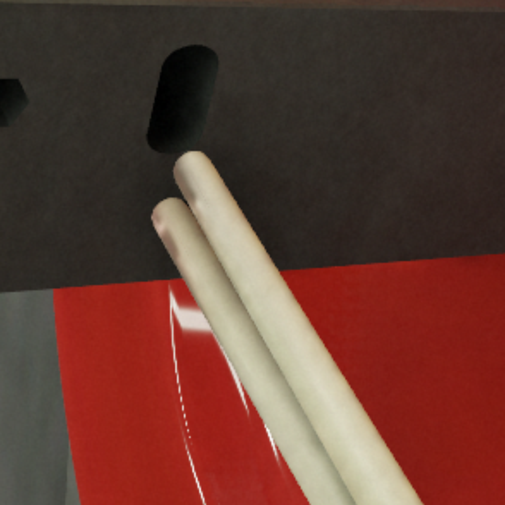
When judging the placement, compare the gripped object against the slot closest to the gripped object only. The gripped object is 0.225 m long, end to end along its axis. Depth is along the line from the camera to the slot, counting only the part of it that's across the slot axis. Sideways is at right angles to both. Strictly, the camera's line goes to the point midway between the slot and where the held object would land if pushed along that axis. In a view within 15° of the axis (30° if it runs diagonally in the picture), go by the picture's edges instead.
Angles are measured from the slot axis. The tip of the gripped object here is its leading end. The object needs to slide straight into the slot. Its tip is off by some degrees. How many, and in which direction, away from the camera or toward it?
20 degrees, toward the camera.
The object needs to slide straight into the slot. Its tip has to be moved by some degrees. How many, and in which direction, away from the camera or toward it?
20 degrees, away from the camera.
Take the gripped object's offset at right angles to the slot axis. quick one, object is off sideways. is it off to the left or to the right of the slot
to the left
